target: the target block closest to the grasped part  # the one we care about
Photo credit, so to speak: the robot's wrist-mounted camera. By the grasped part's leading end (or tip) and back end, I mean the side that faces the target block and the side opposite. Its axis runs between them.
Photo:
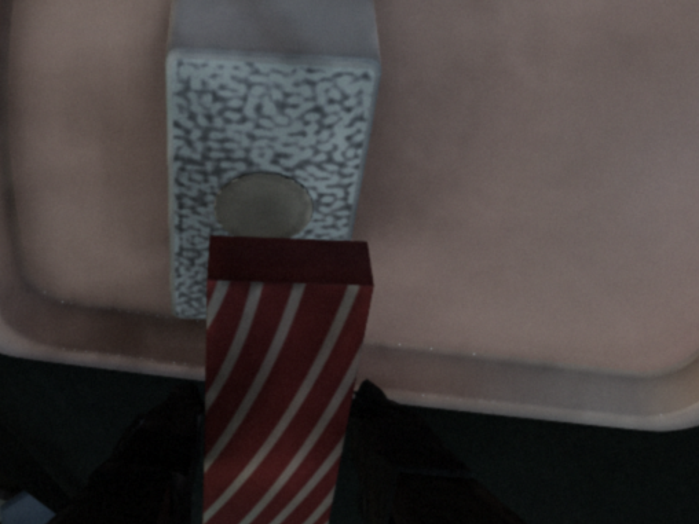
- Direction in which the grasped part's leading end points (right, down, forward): [-0.02, -0.70, 0.71]
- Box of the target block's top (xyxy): [158, 53, 385, 328]
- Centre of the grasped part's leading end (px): (273, 393)

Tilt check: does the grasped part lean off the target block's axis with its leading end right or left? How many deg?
0°
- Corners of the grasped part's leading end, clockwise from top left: (210, 229), (366, 236), (319, 509), (204, 506)
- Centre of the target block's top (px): (262, 213)
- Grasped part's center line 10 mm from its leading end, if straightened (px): (273, 440)

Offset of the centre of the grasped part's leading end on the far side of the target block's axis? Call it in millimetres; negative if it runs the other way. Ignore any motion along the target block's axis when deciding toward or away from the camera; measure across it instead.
+14.6
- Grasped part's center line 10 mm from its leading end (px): (273, 436)
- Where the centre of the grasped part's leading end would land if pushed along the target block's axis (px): (273, 263)

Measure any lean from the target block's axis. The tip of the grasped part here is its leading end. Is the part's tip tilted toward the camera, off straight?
No.

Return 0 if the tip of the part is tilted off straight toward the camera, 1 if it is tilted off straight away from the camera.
1
